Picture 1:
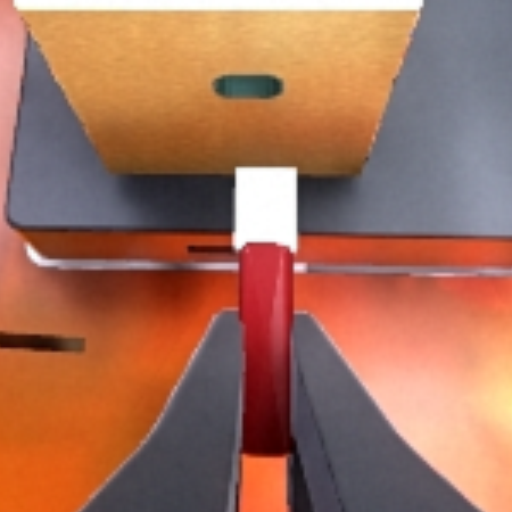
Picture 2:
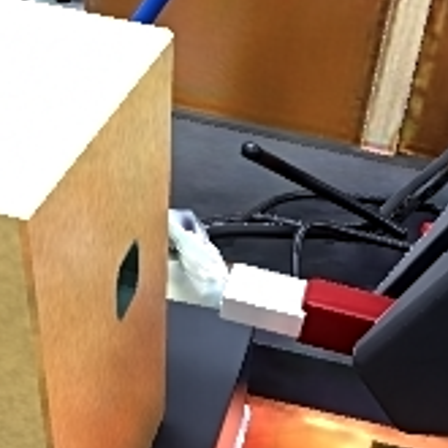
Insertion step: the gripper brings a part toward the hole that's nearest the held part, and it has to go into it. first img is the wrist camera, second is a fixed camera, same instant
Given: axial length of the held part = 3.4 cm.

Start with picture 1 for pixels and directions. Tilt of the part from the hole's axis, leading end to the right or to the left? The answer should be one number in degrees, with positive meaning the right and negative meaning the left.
0
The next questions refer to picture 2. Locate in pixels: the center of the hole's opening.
(128, 280)
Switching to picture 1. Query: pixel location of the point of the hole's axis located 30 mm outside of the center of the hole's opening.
(246, 311)
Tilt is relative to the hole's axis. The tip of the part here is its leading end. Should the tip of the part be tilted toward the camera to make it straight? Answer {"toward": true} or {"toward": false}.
{"toward": false}
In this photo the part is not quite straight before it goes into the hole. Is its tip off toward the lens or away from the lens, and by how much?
Toward the lens, 4°
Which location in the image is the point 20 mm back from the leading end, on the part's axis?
(265, 330)
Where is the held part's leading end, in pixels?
(265, 171)
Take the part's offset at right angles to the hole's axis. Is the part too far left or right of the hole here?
right
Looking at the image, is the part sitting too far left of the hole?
No
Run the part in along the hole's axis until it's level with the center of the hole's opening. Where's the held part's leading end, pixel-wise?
(265, 87)
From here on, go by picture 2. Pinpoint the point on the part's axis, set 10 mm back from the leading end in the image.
(302, 309)
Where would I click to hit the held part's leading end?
(226, 289)
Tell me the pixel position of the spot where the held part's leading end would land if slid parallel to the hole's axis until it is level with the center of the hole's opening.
(133, 270)
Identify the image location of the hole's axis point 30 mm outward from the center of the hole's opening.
(362, 327)
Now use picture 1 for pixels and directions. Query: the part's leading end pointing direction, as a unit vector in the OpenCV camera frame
[0.02, -0.93, 0.37]
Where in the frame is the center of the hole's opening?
(248, 86)
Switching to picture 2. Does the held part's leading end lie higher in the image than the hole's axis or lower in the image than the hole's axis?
higher
